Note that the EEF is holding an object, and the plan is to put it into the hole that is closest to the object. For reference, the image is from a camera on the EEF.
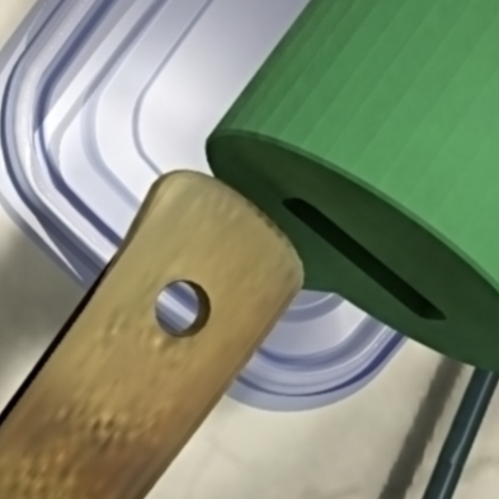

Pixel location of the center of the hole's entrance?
[364, 260]
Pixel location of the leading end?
[251, 203]
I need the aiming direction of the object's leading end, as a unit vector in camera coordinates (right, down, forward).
[0.59, -0.80, 0.13]
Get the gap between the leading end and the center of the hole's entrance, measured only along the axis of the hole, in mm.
3.7 mm
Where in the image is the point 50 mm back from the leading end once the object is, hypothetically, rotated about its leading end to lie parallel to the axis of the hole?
[49, 480]
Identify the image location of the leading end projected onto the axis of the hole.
[350, 279]
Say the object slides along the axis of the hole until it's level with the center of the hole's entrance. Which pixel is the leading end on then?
[265, 183]
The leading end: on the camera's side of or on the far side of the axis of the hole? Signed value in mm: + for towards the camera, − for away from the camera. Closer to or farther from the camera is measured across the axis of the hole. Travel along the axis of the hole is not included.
3.2
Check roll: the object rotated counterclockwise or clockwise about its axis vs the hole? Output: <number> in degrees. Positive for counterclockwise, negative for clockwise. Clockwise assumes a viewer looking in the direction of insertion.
0
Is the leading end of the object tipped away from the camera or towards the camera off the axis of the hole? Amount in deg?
Towards, 3 degrees
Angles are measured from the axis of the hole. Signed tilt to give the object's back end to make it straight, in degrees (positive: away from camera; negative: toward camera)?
-3°
